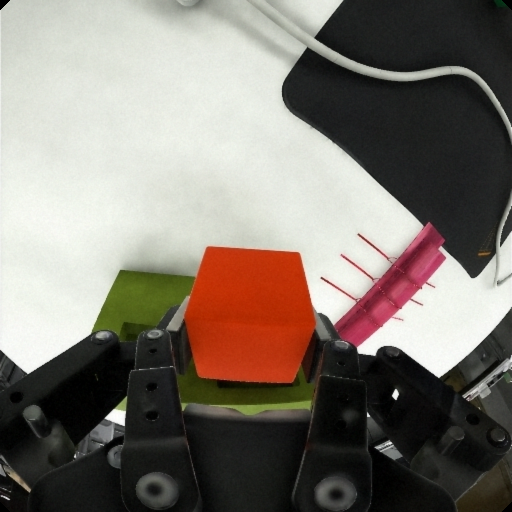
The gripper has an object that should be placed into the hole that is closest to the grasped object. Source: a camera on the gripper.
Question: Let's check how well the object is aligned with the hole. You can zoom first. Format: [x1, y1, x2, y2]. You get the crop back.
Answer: [140, 240, 330, 430]
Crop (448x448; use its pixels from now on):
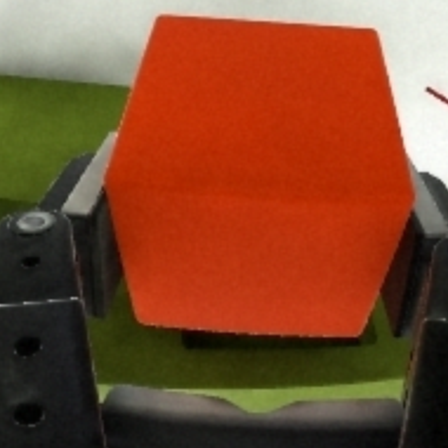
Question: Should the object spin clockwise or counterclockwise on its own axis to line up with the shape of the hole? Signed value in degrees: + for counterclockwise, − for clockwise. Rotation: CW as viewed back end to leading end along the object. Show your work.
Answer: Across its leading end, its midline runs from (151, 238) to (354, 250)
Matched to the hole, that would run from (150, 248) to (352, 240)
So it's rolled about 7° clockwise
Final answer: 7
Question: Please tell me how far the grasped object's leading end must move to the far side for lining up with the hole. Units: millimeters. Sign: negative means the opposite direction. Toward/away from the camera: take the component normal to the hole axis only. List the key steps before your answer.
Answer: Leading end at (253, 246), hole at (273, 268)
Gap along the axis ≈ 19.4 mm
Pushed straight in, it lands at (242, 286)
Its miss has a component of 26.4 px to the near side
Scale that way ≈ 2.99 px/mm
Offset = 26.4 / 2.99 = 8.8 mm
Final answer: 8.8
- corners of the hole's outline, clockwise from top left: (181, 194), (343, 200), (378, 344), (181, 349)
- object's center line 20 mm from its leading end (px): (257, 194)
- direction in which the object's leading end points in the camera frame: [-0.07, 0.83, 0.56]
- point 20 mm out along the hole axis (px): (287, 225)
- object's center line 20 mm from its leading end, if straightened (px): (266, 194)
